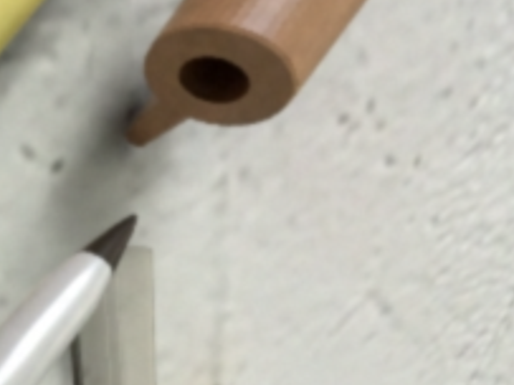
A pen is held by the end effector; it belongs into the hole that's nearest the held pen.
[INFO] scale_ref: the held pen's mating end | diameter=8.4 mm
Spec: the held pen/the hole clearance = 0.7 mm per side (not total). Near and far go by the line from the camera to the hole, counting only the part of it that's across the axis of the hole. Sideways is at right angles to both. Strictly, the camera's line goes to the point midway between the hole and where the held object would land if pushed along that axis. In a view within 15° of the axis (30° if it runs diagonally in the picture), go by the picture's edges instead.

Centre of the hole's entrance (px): (212, 80)
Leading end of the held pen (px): (135, 215)
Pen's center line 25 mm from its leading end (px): (25, 345)
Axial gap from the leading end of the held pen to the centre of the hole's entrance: 23 mm
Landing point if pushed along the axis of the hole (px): (237, 74)
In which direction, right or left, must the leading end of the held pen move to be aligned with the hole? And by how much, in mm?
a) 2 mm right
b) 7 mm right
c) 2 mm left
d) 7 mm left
c
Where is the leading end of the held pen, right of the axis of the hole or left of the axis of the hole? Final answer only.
Right
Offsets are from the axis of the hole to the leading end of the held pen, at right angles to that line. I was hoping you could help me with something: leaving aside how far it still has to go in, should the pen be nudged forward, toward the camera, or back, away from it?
back
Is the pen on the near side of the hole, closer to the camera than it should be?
Yes
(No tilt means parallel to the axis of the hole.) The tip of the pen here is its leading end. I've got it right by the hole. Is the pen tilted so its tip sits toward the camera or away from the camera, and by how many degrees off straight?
Tip away from the camera, 11°
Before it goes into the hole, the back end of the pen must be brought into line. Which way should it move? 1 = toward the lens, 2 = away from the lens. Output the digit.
2
